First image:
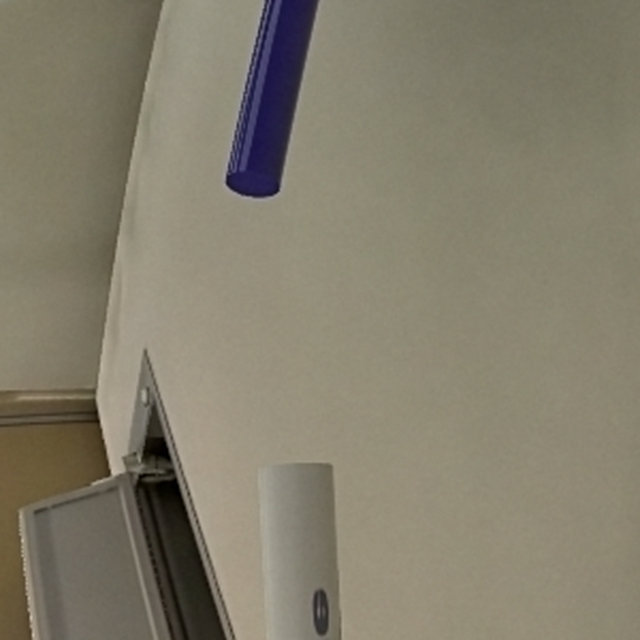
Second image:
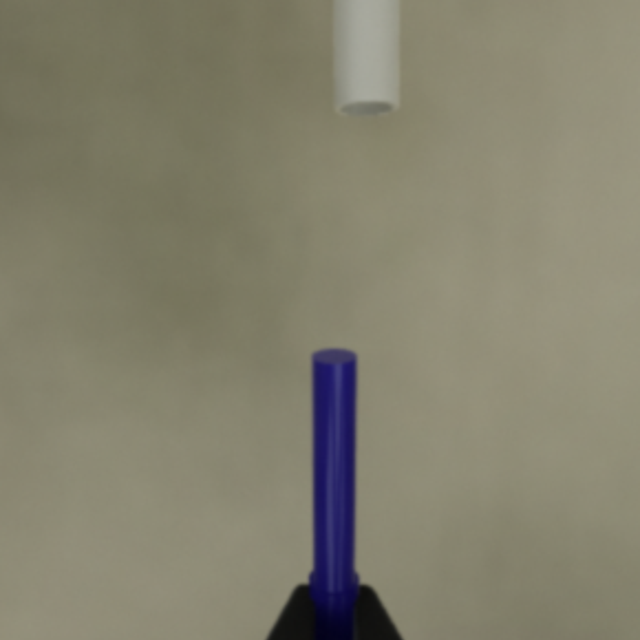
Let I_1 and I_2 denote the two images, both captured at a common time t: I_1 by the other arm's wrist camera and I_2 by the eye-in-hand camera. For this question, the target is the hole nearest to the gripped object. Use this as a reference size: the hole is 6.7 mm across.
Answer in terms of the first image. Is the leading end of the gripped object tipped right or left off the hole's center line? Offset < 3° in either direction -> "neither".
Left
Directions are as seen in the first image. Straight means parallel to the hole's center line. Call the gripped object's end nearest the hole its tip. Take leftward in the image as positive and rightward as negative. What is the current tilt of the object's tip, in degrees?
11°
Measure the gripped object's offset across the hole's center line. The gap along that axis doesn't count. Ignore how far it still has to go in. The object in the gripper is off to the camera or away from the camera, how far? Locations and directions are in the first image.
To the camera, 6 mm.
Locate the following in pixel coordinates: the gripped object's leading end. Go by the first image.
[252, 184]
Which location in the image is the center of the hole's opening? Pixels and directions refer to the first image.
[296, 467]
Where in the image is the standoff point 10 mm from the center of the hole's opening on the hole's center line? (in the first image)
[291, 379]
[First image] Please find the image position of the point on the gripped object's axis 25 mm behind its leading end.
[287, 19]
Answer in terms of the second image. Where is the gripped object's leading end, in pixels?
[334, 356]
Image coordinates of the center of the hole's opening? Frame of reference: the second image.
[366, 109]
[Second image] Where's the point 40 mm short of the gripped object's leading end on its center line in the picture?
[334, 596]
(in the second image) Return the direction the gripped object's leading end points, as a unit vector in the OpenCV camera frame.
[-0.02, -0.92, -0.40]
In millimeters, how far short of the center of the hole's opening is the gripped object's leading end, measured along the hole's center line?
31 mm
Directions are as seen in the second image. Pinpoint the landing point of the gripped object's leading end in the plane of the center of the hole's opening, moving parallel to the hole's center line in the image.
[331, 99]
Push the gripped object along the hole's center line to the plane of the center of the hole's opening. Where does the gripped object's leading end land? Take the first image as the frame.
[264, 462]
